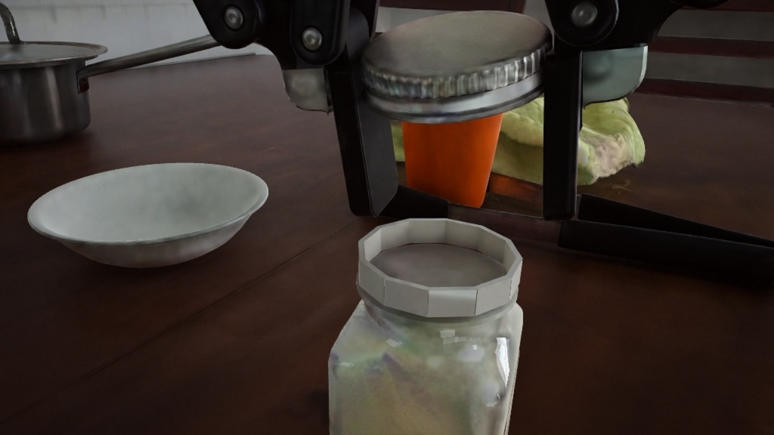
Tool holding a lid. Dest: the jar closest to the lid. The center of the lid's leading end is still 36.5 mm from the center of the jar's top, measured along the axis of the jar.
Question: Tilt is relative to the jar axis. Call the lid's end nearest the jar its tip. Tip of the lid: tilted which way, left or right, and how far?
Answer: 8° to the right
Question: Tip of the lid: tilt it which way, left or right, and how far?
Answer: 8° to the left
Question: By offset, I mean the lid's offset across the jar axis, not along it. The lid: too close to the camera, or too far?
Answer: Too far
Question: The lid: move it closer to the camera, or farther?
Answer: Closer
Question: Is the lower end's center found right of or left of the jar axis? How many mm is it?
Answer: Right, 1.4 mm
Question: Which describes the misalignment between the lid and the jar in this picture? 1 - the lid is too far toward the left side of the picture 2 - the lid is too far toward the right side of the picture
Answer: 2
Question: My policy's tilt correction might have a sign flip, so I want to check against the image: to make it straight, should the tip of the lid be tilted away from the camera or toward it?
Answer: The tip should be tilted toward the camera.
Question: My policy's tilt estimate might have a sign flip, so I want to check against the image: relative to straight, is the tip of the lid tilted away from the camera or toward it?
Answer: The tip is tilted away from the camera.
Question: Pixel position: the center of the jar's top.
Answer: (438, 249)
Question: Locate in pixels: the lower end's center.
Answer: (455, 81)
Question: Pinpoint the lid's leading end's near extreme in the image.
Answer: (457, 124)
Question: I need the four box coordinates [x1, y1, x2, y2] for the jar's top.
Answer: [358, 217, 521, 290]
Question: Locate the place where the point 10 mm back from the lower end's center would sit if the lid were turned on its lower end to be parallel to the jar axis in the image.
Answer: (458, 36)
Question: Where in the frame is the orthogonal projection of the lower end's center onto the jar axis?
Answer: (448, 92)
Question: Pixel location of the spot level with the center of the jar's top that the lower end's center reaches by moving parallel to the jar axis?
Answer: (446, 224)
